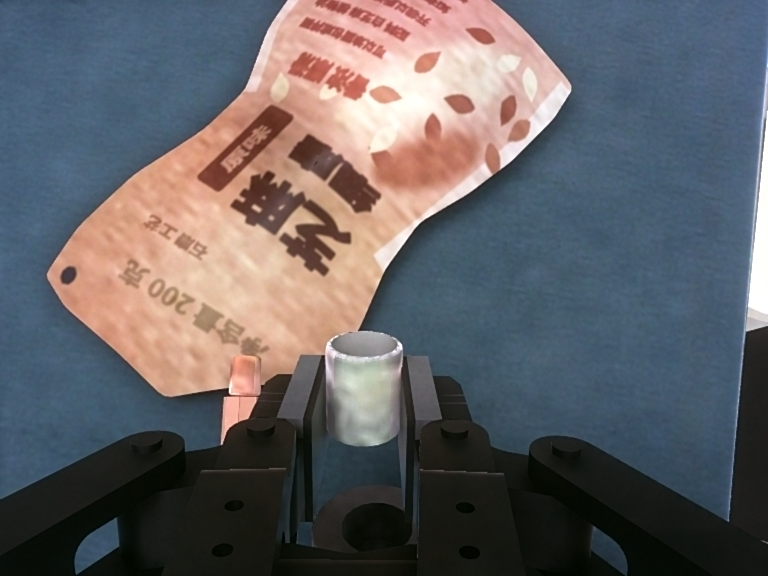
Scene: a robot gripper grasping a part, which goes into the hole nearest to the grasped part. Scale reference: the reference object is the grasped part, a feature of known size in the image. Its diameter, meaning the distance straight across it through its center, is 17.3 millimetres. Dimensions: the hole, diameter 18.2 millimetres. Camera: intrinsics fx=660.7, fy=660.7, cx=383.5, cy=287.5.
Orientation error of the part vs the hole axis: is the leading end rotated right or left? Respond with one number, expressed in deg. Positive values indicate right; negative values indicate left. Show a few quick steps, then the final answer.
Leading end at [363, 428]
20 mm back along its center line: [364, 350]
If it were straight, that would be at [363, 353]
The difference has a component of 0.7 px right
At about 4.45 px/mm, that's 0.7 / 4.45 = 0.2 mm
Its back end leans asin(0.2 / 20) = 1° that way, so its leading end points left
Answer: -1

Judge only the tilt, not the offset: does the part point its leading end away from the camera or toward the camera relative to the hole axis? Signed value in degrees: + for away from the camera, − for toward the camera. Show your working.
If it were straight, the part would be seen about 55° from end-on
It's seen about 61° from end-on
Its back end leans 61 - 55 = 6° away from the camera, so its leading end points toward the camera
Answer: -6

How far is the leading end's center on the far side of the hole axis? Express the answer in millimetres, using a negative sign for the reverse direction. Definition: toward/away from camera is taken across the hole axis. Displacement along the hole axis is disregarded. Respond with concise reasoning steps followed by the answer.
Leading end at [363, 428], hole at [376, 527]
Gap along the axis ≈ 31.8 mm
Pushed straight in, it lands at [363, 533]
Its miss has a component of 6.4 px toward the camera
Scale that way ≈ 2.85 px/mm
Offset = 6.4 / 2.85 = 2.2 mm
Answer: -2.2

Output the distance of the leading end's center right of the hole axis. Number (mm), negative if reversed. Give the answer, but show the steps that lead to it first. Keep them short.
Leading end at [363, 428], hole at [376, 527]
Gap along the axis ≈ 31.8 mm
Pushed straight in, it lands at [363, 533]
Its miss has a component of 13.7 px left
Scale that way ≈ 3.91 px/mm
Offset = 13.7 / 3.91 = 3.5 mm
Answer: -3.5
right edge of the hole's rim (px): [412, 527]
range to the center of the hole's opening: 18.1 cm
